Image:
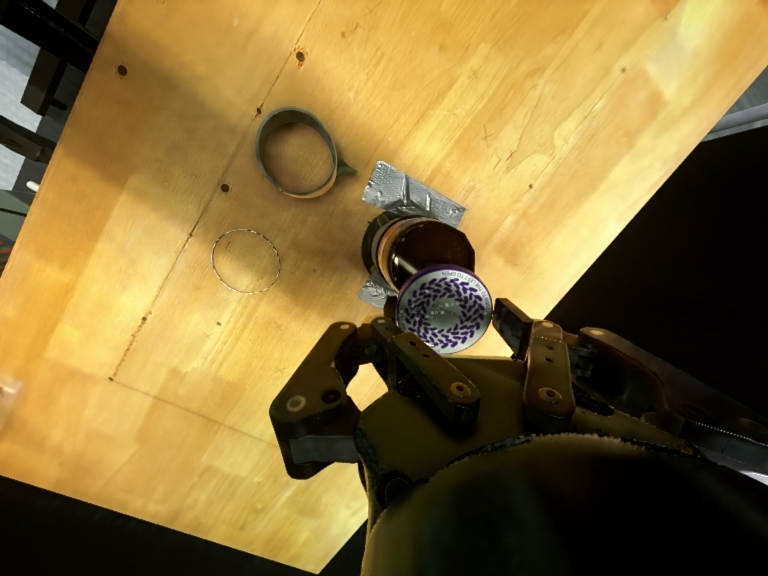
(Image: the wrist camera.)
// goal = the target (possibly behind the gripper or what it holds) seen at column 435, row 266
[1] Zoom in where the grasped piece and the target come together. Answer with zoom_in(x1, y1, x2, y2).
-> zoom_in(260, 90, 550, 380)
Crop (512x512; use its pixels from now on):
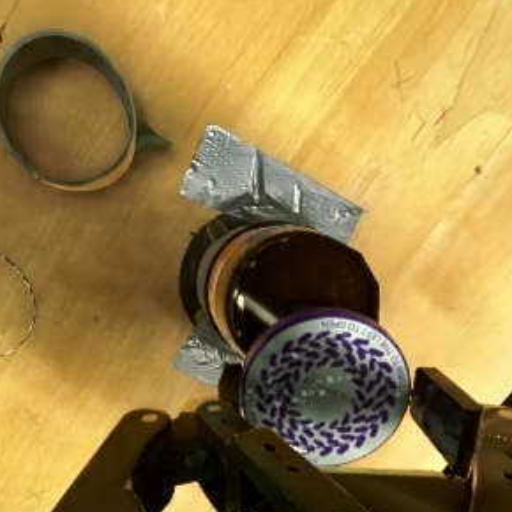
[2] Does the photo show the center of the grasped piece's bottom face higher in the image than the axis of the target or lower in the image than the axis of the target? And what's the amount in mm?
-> lower, 29.8 mm
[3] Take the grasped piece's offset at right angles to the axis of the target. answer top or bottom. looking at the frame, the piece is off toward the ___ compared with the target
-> bottom
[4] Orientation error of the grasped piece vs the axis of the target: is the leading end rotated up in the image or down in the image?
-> up
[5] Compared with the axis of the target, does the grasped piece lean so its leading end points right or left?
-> right
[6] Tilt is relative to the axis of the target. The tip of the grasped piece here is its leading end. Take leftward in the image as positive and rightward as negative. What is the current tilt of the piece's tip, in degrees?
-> -9.3°
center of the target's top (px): (310, 311)
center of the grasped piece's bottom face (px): (320, 386)
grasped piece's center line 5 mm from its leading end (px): (323, 391)
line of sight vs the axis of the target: 20.4 degrees
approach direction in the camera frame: [-0.09, -0.24, 0.97]
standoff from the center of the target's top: 7.6 mm
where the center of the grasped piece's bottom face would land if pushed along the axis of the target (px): (314, 380)
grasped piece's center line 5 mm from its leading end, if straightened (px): (325, 390)
